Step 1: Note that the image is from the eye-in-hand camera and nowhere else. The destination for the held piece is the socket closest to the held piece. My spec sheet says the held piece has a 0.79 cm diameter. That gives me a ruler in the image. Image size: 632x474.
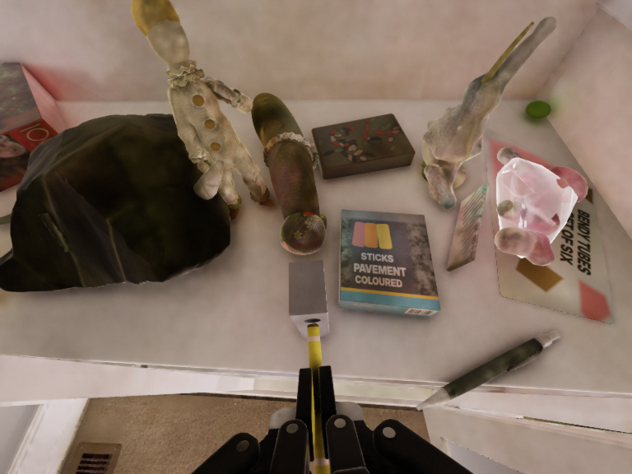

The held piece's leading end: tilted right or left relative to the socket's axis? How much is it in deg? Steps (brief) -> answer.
Leading end at (312, 324)
50 mm back along its center line: (319, 418)
If it were straight, that would be at (317, 418)
The difference has a component of 1.3 px right
At about 1.81 px/mm, that's 1.3 / 1.81 = 0.7 mm
Its tail end leans asin(0.7 / 50) = 1° that way, so its leading end points left
Answer: 1° left

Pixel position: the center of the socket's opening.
(312, 320)

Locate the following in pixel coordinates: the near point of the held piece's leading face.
(312, 323)

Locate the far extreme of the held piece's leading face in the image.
(312, 325)

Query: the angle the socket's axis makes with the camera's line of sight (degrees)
77

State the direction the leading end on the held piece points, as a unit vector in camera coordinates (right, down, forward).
[-0.08, -0.85, 0.52]

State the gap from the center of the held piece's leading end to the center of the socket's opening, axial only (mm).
3.0

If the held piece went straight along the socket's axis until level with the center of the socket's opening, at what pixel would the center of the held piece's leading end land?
(312, 320)

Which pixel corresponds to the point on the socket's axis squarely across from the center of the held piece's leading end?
(312, 325)
